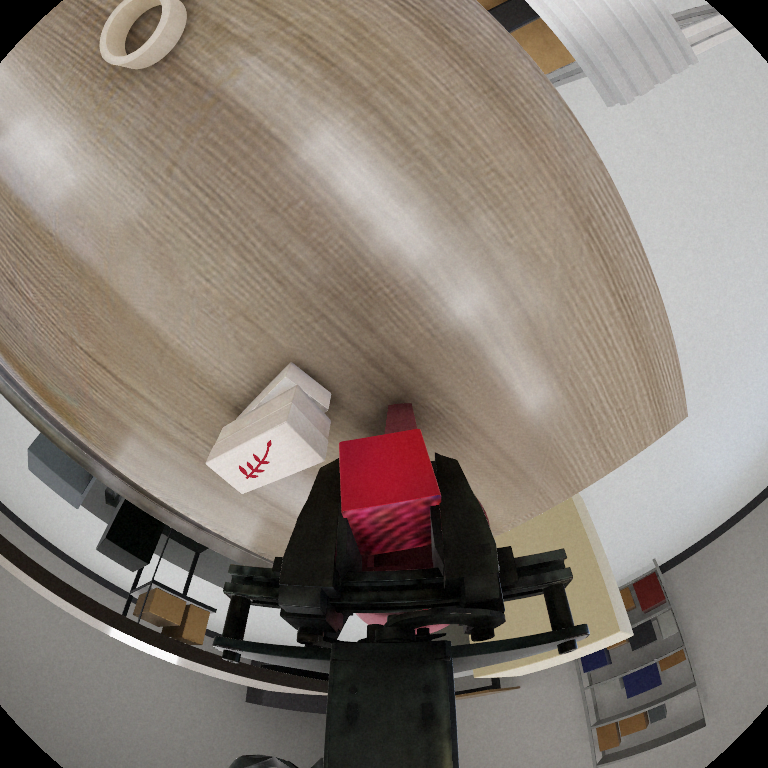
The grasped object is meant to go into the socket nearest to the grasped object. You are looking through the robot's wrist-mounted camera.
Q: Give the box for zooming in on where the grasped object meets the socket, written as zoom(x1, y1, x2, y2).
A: zoom(300, 420, 500, 620)
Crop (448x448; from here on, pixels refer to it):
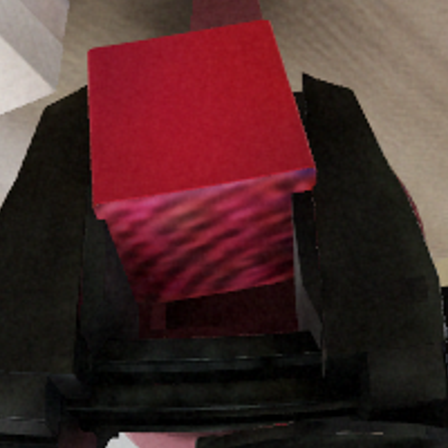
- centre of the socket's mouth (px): (235, 250)
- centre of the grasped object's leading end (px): (209, 217)
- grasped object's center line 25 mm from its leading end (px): (193, 118)
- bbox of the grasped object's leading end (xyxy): [118, 136, 315, 307]
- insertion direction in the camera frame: [0.11, 0.81, 0.57]
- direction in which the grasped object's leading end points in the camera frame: [0.11, 0.83, 0.55]
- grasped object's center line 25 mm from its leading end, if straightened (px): (194, 121)
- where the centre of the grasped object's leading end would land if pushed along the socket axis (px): (216, 255)
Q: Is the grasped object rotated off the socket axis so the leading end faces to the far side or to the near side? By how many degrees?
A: near side, 1°
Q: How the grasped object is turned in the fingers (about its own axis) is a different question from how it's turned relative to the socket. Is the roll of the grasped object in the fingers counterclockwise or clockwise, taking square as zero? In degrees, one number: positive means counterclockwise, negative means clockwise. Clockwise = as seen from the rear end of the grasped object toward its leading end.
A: 8
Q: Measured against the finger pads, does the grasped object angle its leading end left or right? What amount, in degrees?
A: right, 1°
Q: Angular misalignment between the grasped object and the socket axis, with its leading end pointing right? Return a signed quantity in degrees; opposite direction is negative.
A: 0
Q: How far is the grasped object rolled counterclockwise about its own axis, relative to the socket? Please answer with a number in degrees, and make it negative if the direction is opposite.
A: 8
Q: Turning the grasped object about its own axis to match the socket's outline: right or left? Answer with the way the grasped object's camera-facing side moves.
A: left
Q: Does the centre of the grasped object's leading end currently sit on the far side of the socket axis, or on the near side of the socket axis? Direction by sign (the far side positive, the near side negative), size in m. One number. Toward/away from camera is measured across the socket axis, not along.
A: 0.000
